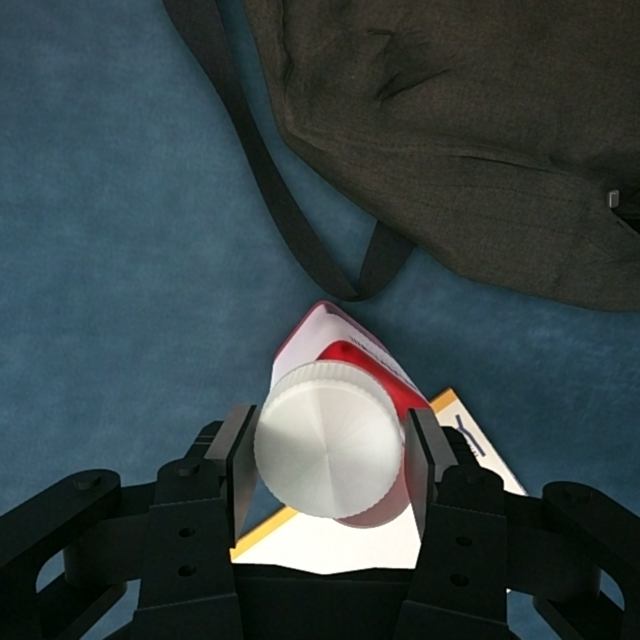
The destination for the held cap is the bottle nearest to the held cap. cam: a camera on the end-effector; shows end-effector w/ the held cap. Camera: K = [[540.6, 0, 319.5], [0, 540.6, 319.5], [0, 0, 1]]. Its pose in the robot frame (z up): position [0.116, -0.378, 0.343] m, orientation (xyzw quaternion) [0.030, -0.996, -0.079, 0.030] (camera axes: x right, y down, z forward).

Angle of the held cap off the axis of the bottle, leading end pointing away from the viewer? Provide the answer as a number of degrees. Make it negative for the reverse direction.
-1
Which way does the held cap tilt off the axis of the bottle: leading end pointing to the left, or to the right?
Right
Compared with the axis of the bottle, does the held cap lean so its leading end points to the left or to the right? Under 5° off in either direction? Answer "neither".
Right
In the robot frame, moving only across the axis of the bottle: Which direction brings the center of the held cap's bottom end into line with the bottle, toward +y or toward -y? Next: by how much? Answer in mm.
+y, 19.6 mm
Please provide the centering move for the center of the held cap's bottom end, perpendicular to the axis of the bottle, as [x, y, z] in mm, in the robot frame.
[-13.1, 19.6, 0.0]
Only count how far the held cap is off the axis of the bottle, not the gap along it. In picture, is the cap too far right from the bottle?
No
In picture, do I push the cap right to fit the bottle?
Yes
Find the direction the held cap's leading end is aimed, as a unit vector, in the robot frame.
[-0.10, -0.05, -0.99]
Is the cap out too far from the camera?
No
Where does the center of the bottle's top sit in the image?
(365, 479)
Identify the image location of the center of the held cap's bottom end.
(329, 425)
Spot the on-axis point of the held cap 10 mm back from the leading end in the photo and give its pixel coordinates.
(328, 439)
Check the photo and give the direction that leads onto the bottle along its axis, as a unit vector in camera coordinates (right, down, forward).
[-0.06, -0.16, 0.99]
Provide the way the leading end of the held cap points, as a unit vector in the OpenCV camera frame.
[0.04, -0.20, 0.98]
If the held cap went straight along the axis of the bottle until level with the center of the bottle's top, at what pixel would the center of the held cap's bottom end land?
(328, 418)
